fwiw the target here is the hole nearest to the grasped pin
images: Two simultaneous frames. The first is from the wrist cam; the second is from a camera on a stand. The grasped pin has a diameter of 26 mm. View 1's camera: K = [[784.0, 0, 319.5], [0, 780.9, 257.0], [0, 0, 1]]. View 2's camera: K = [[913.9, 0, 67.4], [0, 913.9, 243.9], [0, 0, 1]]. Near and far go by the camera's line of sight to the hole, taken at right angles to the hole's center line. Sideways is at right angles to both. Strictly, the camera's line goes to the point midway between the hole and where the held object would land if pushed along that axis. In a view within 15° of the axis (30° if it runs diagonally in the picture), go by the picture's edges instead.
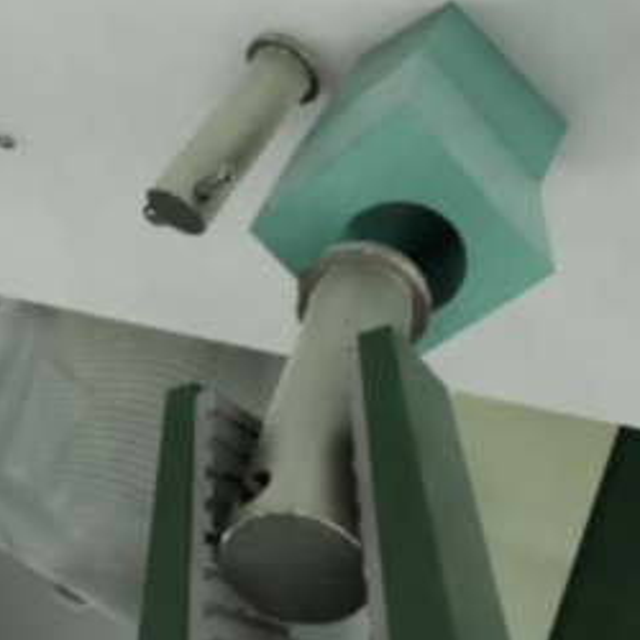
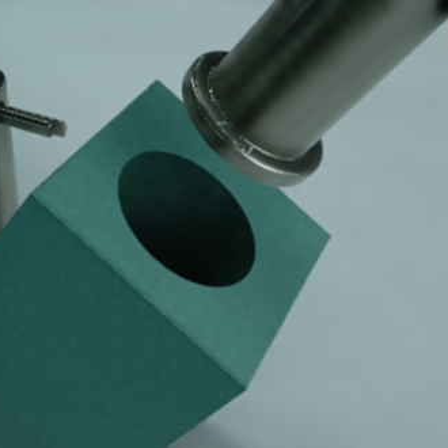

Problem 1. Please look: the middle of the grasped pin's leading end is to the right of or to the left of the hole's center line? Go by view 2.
left

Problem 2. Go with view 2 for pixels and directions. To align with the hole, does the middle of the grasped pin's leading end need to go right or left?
right

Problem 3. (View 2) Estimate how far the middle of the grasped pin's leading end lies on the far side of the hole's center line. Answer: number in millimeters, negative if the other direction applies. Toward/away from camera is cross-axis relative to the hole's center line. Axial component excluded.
4

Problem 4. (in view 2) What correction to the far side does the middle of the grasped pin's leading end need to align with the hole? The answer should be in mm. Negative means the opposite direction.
-4
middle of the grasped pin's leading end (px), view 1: (363, 300)
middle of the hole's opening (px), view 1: (400, 262)
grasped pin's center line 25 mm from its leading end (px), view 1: (344, 375)
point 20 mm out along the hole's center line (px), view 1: (391, 310)
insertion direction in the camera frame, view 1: [0.17, -0.46, 0.87]
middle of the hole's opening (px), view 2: (188, 216)
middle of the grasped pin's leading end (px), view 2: (246, 124)
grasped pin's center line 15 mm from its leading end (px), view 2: (308, 60)
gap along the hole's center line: 18 mm
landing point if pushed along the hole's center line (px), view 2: (183, 190)
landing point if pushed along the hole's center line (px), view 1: (373, 256)

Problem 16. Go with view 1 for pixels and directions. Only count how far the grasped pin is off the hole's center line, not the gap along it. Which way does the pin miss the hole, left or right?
left
